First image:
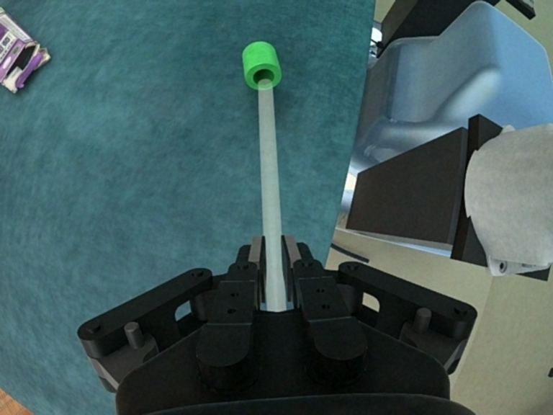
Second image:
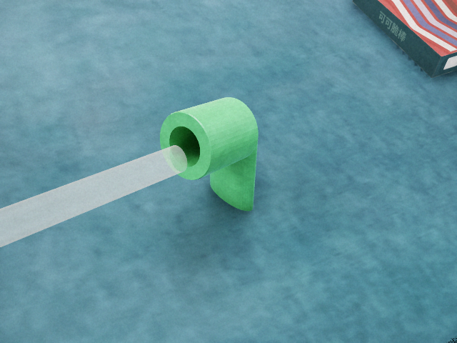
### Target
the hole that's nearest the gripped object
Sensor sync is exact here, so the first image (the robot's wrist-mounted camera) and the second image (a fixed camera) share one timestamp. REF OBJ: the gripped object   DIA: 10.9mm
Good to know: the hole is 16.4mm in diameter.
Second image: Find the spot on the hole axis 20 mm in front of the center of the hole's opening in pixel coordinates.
(146, 160)
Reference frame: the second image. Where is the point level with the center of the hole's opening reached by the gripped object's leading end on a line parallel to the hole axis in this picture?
(183, 156)
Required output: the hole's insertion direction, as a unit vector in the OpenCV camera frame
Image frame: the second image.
[0.62, -0.29, 0.73]
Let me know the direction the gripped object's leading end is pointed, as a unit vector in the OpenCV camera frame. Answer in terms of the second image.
[0.71, -0.32, 0.62]
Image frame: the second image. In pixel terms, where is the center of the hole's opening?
(184, 146)
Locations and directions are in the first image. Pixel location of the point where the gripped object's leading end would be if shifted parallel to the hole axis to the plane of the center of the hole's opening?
(264, 81)
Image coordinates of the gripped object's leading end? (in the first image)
(265, 83)
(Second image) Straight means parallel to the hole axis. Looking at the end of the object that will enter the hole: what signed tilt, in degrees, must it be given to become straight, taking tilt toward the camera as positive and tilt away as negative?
-8°
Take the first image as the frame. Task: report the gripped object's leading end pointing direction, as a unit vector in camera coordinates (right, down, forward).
[-0.05, -0.95, 0.29]
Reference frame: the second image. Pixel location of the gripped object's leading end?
(178, 158)
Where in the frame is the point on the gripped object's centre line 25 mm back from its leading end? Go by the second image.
(124, 179)
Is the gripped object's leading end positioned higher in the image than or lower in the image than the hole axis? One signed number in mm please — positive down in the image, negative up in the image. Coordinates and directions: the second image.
3.5
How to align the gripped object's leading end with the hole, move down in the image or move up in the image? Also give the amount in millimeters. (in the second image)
3.5 mm up
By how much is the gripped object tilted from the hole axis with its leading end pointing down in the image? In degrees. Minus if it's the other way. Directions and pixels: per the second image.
0
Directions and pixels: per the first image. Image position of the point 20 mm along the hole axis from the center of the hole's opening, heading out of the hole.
(267, 94)
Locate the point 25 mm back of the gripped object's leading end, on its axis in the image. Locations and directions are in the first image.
(266, 108)
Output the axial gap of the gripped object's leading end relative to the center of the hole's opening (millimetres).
3.0
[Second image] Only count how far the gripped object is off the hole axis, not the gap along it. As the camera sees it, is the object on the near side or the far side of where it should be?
the far side
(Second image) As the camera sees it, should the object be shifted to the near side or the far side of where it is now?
the near side
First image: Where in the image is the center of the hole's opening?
(263, 77)
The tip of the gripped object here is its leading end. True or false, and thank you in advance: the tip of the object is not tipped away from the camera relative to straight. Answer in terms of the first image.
True
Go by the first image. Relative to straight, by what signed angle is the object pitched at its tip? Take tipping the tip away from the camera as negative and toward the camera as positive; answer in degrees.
+5°
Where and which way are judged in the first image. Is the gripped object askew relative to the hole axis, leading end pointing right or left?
right
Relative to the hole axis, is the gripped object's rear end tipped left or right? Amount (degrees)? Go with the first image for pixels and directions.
6° left
